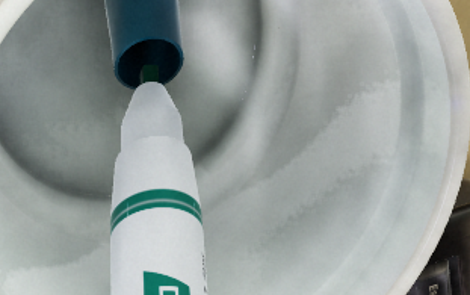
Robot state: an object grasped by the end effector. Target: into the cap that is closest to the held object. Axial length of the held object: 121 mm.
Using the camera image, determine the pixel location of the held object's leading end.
[147, 67]
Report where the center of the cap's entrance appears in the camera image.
[148, 64]
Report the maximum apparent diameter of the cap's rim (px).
64 px
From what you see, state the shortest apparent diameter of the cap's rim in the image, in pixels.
47 px
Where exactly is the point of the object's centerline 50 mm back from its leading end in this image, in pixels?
[157, 275]
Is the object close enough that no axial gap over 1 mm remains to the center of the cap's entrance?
yes
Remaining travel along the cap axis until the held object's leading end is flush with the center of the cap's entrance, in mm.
0.7 mm
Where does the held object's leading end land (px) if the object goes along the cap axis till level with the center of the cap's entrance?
[147, 65]
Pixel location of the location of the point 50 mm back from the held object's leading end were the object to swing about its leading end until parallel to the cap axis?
[171, 277]
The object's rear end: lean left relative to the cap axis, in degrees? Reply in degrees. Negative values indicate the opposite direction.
3
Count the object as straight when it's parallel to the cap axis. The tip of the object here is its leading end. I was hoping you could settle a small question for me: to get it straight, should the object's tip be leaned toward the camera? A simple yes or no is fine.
Yes
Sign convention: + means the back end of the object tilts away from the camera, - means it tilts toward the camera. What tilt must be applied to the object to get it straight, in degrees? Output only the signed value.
+2
